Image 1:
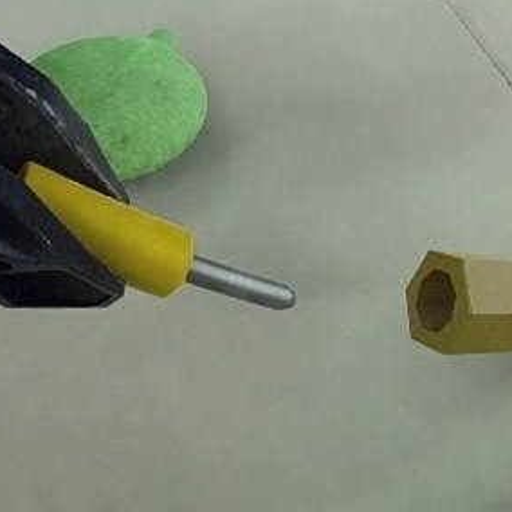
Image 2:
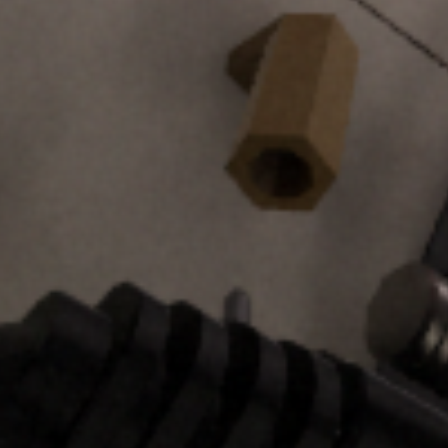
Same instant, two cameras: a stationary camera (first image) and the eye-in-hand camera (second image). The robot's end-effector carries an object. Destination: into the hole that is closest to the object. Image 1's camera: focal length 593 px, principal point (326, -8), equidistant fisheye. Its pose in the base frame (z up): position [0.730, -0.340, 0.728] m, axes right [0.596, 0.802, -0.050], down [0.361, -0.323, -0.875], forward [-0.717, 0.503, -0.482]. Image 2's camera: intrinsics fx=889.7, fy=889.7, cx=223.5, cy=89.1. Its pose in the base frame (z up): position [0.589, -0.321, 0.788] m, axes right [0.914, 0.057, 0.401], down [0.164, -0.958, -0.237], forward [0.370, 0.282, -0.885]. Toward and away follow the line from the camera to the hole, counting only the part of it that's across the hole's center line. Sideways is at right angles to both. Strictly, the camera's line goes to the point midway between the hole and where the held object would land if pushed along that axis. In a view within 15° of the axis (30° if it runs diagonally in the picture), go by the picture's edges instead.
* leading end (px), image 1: (291, 300)
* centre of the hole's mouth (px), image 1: (435, 300)
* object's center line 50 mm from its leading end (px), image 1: (72, 222)
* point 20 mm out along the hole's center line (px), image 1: (361, 295)
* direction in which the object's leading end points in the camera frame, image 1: [0.76, 0.49, 0.42]
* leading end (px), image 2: (238, 295)
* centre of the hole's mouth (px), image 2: (280, 174)
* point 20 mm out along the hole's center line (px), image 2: (264, 234)
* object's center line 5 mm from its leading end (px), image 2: (237, 310)
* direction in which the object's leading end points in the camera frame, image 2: [0.07, -0.42, 0.90]
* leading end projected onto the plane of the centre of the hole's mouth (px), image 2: (268, 184)
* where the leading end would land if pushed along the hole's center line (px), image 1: (425, 310)

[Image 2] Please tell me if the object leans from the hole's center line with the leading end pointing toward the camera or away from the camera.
away

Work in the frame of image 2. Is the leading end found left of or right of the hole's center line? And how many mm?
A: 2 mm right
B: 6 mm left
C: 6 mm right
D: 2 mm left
D

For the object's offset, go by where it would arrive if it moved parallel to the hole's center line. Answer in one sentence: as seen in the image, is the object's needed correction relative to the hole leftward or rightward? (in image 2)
Its needed correction is rightward.

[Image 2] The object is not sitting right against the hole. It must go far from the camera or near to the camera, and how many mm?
Near to the camera, by 4 mm.
